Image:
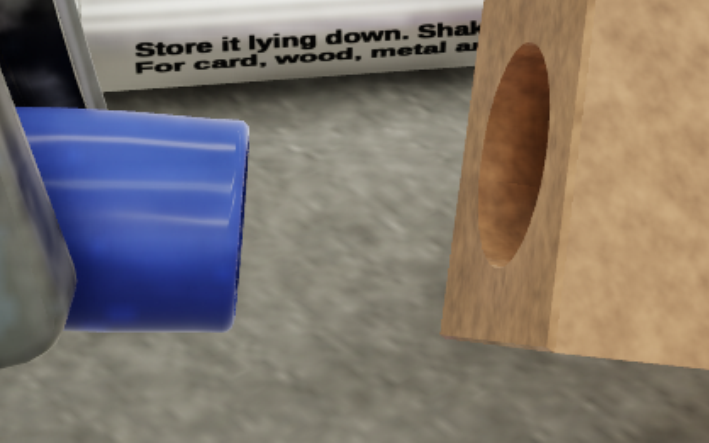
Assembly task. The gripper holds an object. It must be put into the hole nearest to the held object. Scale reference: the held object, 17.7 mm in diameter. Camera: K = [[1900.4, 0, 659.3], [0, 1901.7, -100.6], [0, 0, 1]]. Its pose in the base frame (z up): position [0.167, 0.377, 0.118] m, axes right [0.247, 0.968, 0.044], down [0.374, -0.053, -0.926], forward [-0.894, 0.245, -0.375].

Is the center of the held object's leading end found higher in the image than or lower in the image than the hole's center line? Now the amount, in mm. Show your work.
Leading end at [241, 225], hole at [512, 154]
Gap along the axis ≈ 21.6 mm
Pushed straight in, it lands at [493, 257]
Its miss has a component of 104.8 px toward the bottom of the picture
Scale that way ≈ 11.81 px/mm
Offset = 104.8 / 11.81 = 8.9 mm
Answer: lower, 8.9 mm
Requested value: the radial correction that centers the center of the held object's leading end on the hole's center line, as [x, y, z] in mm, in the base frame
[-3.2, 2.1, 8.1]
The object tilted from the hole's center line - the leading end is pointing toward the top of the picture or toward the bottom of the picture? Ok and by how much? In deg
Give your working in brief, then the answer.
Leading end at [241, 225]
10 mm back along its center line: [115, 220]
If it were straight, that would be at [117, 210]
The difference has a component of 11.0 px toward the bottom of the picture
At about 12.65 px/mm, that's 11.0 / 12.65 = 0.9 mm
Its rear end leans asin(0.9 / 10) = 5° that way, so its leading end points toward the top of the picture
Answer: up, 5°
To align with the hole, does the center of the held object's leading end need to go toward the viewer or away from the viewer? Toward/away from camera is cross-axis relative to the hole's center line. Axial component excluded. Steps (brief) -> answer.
Leading end at [241, 225], hole at [512, 154]
Gap along the axis ≈ 21.6 mm
Pushed straight in, it lands at [493, 257]
Its miss has a component of 3.9 px away from the viewer
Scale that way ≈ 3.26 px/mm
Offset = 3.9 / 3.26 = 1.2 mm
Answer: toward
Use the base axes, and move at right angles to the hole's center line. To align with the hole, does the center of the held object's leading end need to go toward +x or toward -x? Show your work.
Move toward the bottom of the picture ≈ -8.9 mm, along [0.48, -0.22, -0.85]
Move away from the viewer ≈ -1.2 mm, along [-0.88, -0.12, -0.47]
x: -8.9 × 0.48 + -1.2 × -0.88 = -3.2 mm
Answer: -x
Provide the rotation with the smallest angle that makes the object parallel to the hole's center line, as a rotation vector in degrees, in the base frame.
[-9, 2, 6]
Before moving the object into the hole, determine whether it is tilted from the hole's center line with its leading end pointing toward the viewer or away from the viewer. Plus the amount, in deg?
toward, 10°
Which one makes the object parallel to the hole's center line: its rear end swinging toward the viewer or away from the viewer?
toward
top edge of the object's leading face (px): [250, 120]
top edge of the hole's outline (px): [528, 42]
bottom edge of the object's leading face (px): [233, 332]
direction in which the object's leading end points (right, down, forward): [0.98, 0.07, 0.18]
